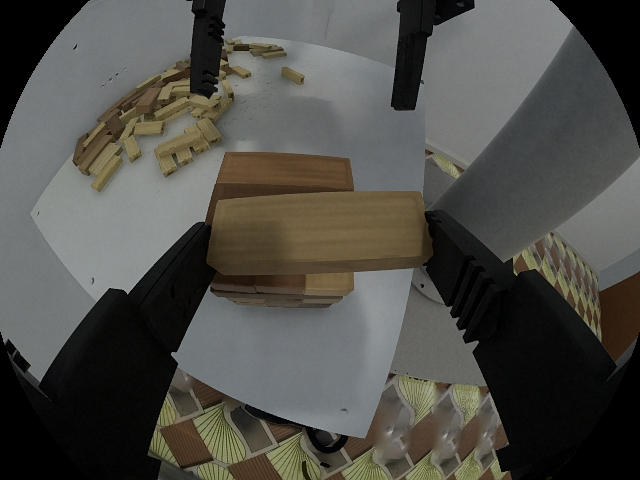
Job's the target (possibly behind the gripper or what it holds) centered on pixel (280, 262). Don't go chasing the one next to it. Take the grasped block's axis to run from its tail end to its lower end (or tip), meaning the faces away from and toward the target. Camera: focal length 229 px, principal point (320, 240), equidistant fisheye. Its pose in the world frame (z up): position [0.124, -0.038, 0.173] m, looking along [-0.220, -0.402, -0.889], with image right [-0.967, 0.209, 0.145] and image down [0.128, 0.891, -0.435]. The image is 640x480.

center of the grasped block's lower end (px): (320, 242)
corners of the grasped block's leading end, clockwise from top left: (230, 218), (409, 210), (421, 268), (222, 275)
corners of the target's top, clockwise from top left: (258, 237), (306, 240), (306, 288), (253, 286)
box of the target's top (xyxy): [253, 237, 306, 288]
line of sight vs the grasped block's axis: 24°
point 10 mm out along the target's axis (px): (280, 253)
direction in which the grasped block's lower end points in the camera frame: [0.04, 0.41, 0.91]
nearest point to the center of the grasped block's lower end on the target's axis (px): (280, 233)
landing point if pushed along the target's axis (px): (311, 268)
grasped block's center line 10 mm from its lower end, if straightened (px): (325, 227)
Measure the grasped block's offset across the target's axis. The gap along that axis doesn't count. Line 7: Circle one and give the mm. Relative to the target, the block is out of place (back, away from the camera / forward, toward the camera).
Forward, toward the camera, 1 mm
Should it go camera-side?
No.
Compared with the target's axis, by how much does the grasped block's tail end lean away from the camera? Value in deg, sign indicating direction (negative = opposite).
-3
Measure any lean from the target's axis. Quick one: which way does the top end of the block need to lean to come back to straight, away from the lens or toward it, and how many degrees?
Away from the lens, 3°
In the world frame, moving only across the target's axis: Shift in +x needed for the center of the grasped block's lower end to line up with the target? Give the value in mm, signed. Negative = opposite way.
13
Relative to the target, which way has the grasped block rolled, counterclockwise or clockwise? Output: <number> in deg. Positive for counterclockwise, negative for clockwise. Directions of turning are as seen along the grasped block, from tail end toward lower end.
1
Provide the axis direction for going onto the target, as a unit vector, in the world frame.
[0.00, 0.00, -1.00]
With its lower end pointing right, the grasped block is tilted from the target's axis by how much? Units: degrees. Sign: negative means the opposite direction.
10
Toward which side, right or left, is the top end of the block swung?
left
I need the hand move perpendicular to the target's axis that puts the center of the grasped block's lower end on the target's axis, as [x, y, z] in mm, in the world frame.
[12.7, -5.0, 0.0]
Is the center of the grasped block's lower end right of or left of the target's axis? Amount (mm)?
14 mm right
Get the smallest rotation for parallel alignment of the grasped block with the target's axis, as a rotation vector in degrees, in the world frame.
[0, -11, 0]
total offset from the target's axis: 14 mm
